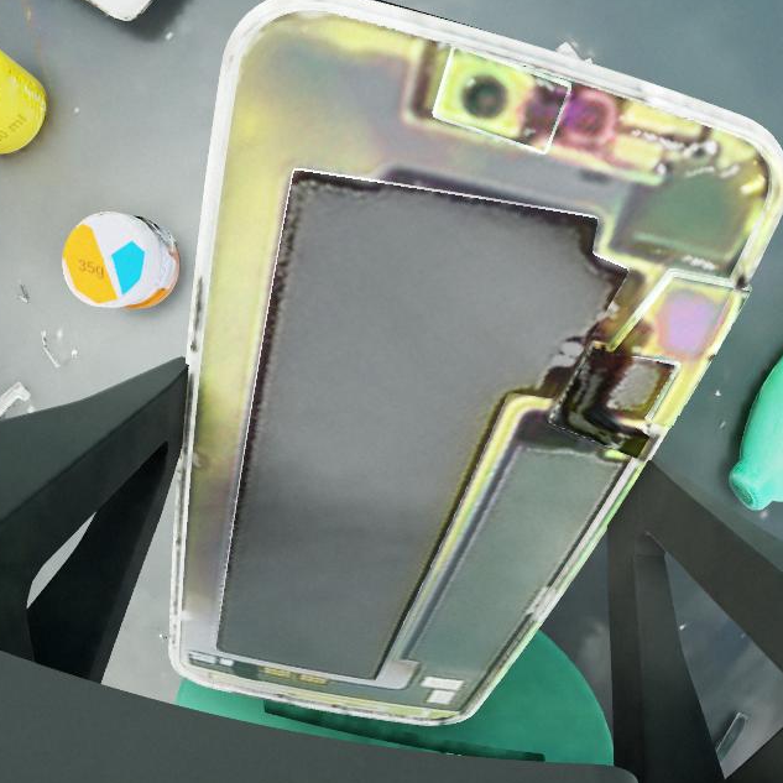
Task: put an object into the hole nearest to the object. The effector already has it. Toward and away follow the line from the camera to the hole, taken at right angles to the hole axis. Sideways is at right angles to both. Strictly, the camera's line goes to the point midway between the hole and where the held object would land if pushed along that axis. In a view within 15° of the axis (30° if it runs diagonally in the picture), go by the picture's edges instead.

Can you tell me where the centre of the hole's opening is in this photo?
(406, 738)
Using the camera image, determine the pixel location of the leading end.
(314, 706)
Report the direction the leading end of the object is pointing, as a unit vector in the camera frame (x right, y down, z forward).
[-0.23, 0.84, 0.49]
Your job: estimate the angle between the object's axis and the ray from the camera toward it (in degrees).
26.1
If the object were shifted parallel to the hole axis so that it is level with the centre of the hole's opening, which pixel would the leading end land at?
(309, 719)
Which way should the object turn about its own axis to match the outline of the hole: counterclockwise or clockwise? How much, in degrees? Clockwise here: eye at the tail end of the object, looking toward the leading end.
5.0° clockwise
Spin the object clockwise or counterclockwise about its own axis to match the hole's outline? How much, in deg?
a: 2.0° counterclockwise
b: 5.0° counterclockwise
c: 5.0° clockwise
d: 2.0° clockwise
c
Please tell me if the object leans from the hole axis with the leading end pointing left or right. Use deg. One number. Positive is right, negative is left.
-2.0
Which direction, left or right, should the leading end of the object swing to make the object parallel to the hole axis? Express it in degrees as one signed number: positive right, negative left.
2.0
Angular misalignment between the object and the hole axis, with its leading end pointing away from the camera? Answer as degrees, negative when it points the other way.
3.1
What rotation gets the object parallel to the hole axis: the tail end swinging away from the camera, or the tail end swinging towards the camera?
Away
